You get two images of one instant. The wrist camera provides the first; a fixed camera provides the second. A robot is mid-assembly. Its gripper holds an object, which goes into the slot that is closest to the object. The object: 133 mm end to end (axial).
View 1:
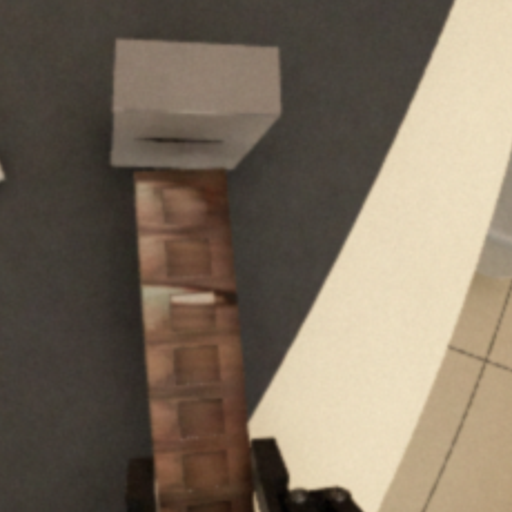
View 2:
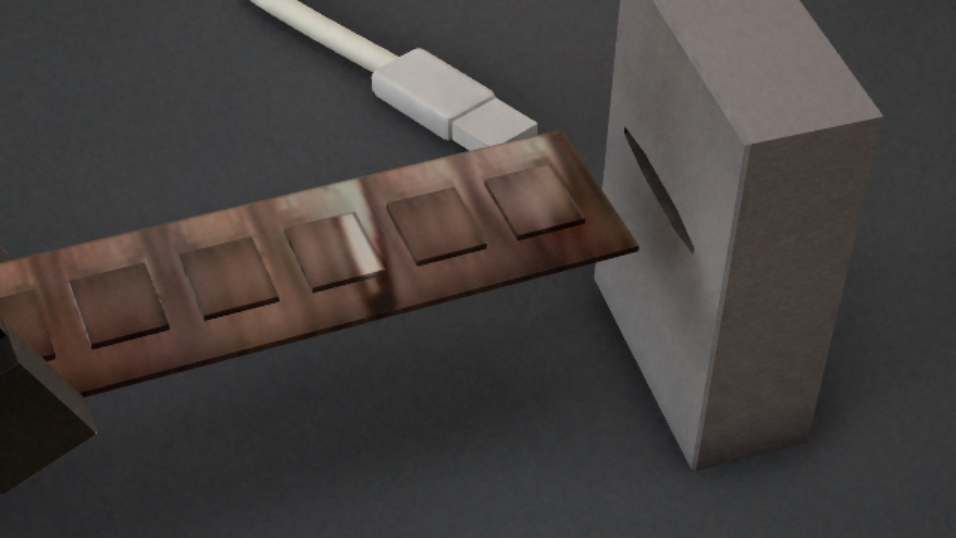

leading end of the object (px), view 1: (179, 169)
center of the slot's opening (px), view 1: (179, 140)
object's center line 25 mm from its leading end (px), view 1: (185, 251)
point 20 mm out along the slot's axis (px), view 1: (179, 204)
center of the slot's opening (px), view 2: (657, 188)
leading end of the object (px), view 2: (599, 188)
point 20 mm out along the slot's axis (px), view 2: (535, 214)
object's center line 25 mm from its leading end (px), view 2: (446, 226)
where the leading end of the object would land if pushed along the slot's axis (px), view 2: (659, 175)
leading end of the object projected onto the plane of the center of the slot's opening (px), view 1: (180, 138)
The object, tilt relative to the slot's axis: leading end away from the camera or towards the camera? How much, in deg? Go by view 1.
1 degree away
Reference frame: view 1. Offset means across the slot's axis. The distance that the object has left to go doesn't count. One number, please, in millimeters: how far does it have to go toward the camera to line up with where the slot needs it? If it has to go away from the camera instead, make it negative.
-2.5 mm
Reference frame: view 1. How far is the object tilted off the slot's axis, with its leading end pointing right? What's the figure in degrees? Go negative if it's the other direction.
-4
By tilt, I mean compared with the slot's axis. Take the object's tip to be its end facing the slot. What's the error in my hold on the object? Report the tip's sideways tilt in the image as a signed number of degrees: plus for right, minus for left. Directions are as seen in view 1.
-4°
